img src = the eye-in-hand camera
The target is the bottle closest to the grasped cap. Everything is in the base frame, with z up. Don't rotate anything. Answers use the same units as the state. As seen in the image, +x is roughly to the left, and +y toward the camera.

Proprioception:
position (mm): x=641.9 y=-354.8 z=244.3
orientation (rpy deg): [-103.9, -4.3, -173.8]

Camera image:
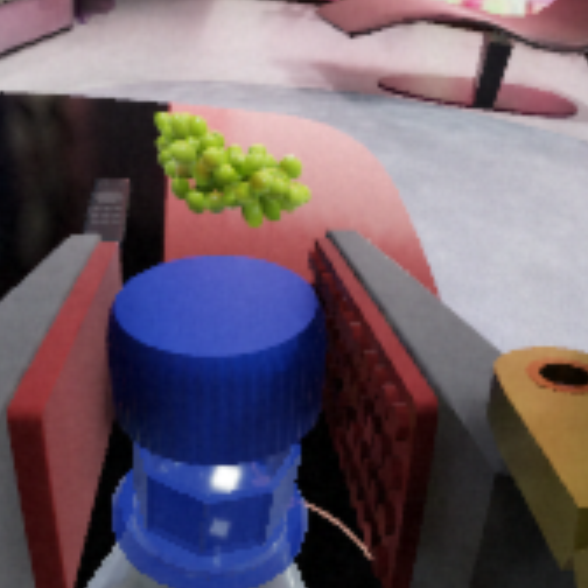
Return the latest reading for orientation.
[-103.9, -4.3, -173.8]

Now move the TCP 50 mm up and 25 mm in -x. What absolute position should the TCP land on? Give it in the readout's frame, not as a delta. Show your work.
Now at x=641.9 y=-354.8 z=244.3
Move by x=-25.0 y=0.0 z=50.0
x: 641.9 - 25.0 = 616.9
y: -354.8 + 0.0 = -354.8
z: 244.3 + 50.0 = 294.3
Answer: x=616.9 y=-354.8 z=294.3
